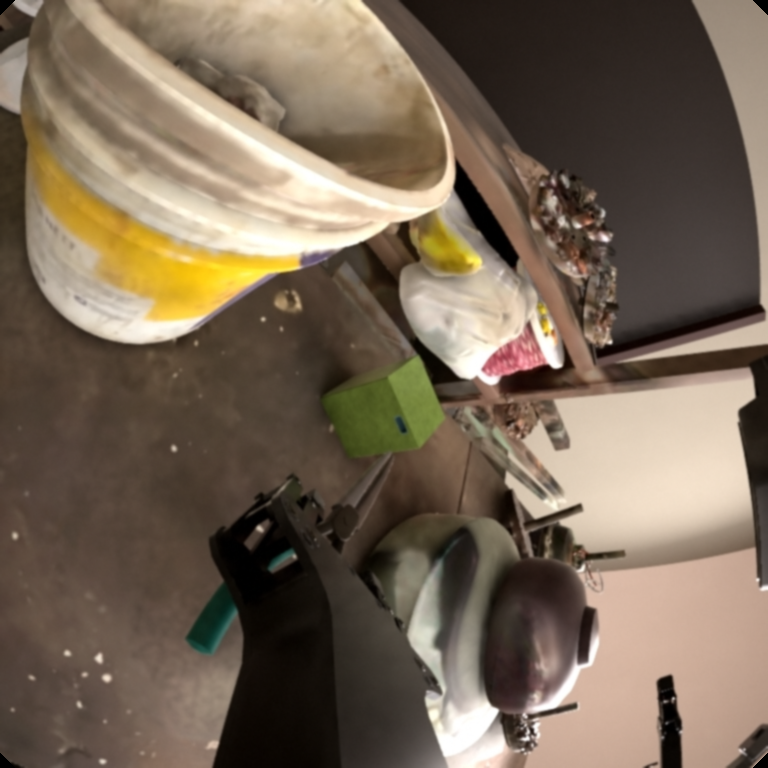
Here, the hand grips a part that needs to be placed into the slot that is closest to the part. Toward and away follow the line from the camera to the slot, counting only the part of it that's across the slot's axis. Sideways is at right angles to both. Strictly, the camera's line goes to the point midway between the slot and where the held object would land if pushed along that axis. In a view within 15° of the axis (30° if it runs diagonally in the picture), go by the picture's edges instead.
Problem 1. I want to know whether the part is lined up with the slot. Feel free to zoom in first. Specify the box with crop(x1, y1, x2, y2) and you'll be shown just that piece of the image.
crop(330, 410, 440, 520)
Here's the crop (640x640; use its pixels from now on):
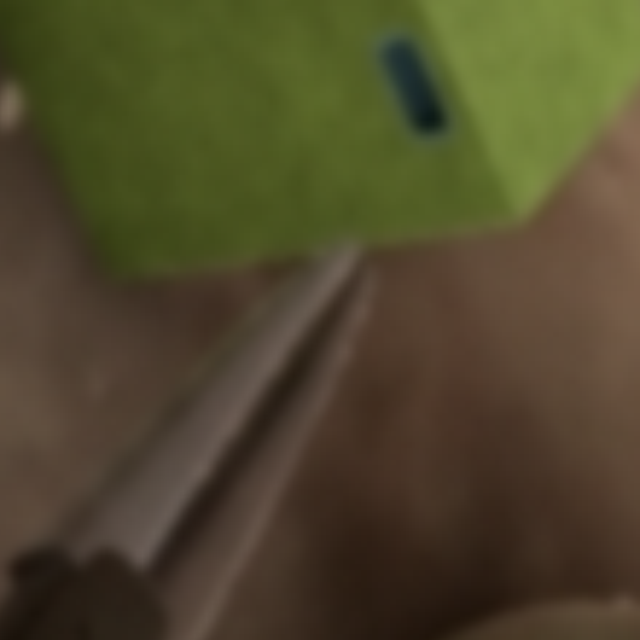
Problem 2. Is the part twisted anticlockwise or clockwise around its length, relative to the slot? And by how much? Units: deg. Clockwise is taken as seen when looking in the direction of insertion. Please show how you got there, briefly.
Across its leading end, its midline runs from (344, 235) to (370, 276)
Matched to the slot, that would run from (347, 234) to (366, 277)
So it's rolled about 9° anticlockwise
Answer: anticlockwise, 9°
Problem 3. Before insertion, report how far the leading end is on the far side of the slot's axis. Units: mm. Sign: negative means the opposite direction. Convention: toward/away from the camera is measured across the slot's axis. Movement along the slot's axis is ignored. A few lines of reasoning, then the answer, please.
Leading end at (357, 256), slot at (413, 87)
Gap along the axis ≈ 26.6 mm
Pushed straight in, it lands at (456, 152)
Its miss has a component of 16.4 px further from the camera
Scale that way ≈ 5.67 px/mm
Offset = 16.4 / 5.67 = 2.9 mm
Answer: 2.9
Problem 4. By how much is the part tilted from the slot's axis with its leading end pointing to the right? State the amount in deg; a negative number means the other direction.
-4
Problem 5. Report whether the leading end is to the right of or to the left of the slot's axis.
right
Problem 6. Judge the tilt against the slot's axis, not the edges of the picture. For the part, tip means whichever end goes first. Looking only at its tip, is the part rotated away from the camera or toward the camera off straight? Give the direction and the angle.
Away from the camera, 14°
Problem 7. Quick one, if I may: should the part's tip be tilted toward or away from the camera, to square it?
Toward
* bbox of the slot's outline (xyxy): [374, 36, 453, 137]
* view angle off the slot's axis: 41°
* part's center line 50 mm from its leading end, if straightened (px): (126, 492)
